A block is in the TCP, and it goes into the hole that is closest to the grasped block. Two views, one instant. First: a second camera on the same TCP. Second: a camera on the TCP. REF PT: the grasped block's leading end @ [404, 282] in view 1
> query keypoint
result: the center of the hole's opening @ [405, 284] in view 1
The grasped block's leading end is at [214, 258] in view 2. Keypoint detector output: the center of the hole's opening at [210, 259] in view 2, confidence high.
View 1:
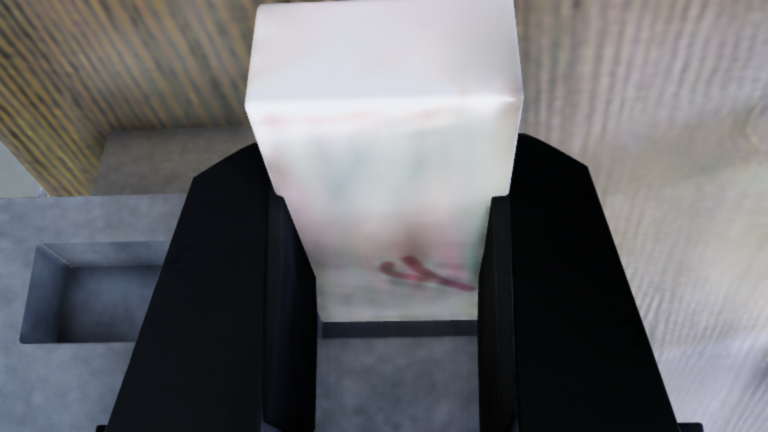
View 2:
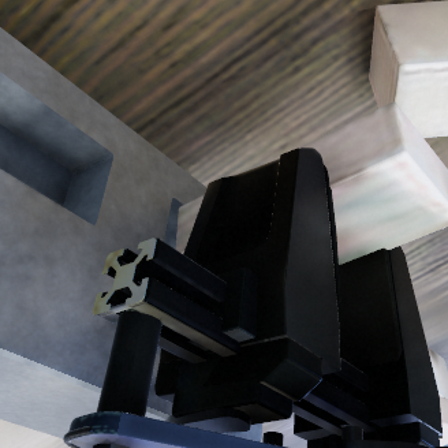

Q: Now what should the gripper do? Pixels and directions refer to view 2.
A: Swing the block's tail end 6° down in the image and 4° closer to the camera, pivoting on its leading end. Then push it straight in.
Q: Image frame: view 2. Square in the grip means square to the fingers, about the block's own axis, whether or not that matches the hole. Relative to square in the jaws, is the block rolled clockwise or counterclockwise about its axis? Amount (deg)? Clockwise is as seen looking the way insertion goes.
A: counterclockwise, 1°
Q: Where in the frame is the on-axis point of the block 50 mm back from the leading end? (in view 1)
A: [389, 102]
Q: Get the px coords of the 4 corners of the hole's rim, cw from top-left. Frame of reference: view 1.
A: [314, 236], [495, 232], [502, 335], [311, 338]
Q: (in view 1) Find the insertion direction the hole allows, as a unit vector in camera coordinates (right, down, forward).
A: [0.06, 0.39, 0.92]
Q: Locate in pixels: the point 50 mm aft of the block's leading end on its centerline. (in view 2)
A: [391, 179]
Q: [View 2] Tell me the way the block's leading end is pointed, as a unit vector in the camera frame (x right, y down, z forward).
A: [-0.84, 0.39, 0.38]
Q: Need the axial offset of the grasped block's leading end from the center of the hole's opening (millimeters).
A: 1.3 mm
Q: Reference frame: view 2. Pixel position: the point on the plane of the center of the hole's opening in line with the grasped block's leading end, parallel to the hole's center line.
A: [210, 259]
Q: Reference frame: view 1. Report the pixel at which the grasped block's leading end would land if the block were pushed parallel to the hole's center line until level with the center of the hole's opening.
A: [404, 284]
